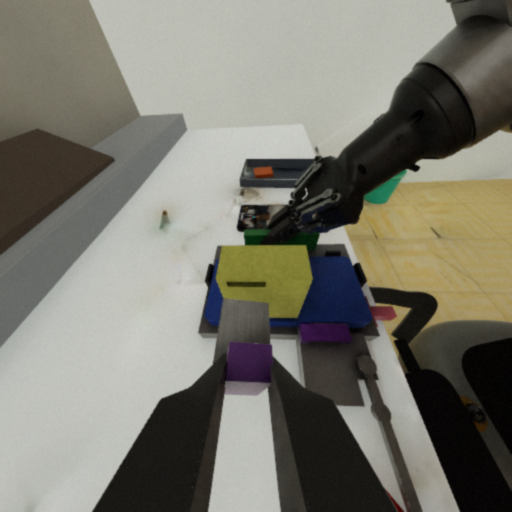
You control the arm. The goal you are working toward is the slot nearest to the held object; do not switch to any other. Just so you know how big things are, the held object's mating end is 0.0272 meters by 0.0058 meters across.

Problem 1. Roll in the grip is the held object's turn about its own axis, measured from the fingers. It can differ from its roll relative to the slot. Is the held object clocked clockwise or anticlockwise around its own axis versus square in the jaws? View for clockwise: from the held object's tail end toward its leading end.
Clockwise
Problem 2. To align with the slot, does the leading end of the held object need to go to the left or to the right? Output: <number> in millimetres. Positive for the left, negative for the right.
0.4
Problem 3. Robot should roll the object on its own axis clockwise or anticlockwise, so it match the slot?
anticlockwise
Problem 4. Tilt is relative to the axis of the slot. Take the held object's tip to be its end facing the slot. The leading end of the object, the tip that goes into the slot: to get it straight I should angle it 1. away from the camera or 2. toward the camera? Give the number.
2
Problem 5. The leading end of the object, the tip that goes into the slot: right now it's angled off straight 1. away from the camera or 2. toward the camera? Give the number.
1
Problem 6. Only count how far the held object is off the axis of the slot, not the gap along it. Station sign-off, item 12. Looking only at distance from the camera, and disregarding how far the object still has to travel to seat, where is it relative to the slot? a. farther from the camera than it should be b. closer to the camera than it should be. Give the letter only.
b
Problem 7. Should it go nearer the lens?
No
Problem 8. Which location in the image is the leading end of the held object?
(245, 302)
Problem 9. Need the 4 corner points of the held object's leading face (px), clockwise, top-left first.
(223, 297), (268, 302), (266, 306), (222, 302)
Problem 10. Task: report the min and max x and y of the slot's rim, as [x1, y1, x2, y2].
[226, 281, 265, 287]
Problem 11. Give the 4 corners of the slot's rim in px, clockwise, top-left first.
(226, 281), (265, 282), (265, 287), (227, 286)
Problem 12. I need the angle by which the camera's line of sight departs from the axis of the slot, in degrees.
60
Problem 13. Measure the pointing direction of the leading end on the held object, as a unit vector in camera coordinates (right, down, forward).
[0.01, -0.71, 0.70]
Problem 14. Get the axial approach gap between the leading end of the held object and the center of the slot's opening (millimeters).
20.3
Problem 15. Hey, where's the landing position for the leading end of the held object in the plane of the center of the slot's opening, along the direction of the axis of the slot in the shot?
(247, 274)
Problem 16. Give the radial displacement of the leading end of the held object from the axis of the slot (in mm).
13.9
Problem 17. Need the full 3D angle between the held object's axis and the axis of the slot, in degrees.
6
